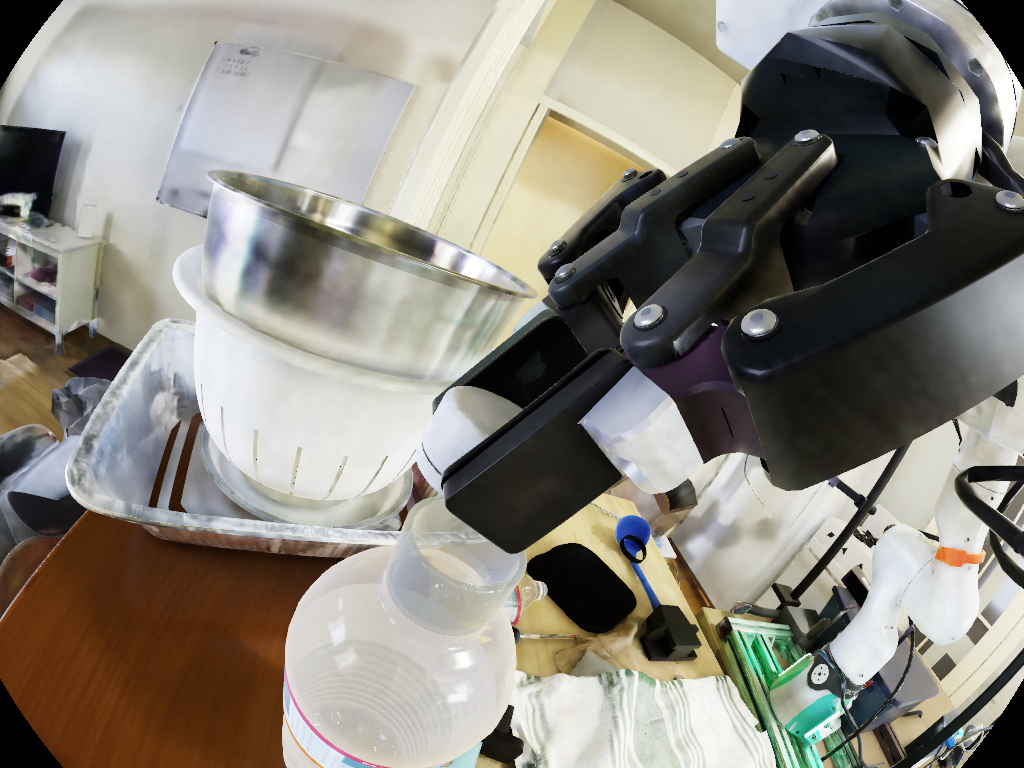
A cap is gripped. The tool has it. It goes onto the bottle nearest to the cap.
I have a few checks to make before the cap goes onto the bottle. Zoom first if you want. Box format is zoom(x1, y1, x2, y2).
zoom(360, 370, 680, 690)
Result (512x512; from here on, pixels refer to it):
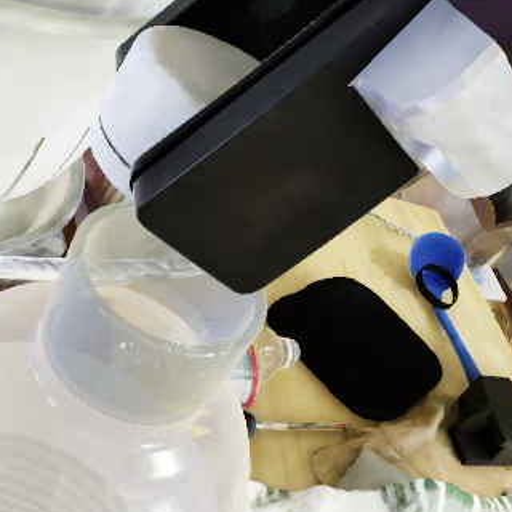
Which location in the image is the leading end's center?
(177, 169)
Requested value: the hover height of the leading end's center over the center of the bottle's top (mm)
5.9 mm
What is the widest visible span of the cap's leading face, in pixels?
196 px
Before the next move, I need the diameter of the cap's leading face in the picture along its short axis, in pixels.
96 px
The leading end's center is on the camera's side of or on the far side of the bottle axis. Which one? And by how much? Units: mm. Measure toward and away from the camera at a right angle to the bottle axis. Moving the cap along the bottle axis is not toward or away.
far side, 12.2 mm
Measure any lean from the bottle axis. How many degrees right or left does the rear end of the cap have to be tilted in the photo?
4.4° left.
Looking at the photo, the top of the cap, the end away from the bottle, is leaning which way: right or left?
right
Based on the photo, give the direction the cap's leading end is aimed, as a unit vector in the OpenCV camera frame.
[-0.49, 0.83, 0.26]
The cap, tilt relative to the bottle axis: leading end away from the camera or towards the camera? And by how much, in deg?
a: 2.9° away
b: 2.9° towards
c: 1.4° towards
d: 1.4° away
b
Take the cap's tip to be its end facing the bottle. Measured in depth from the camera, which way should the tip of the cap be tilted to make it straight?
Away from the camera
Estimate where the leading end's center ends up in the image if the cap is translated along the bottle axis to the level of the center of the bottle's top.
(161, 201)
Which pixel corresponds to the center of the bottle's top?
(174, 270)
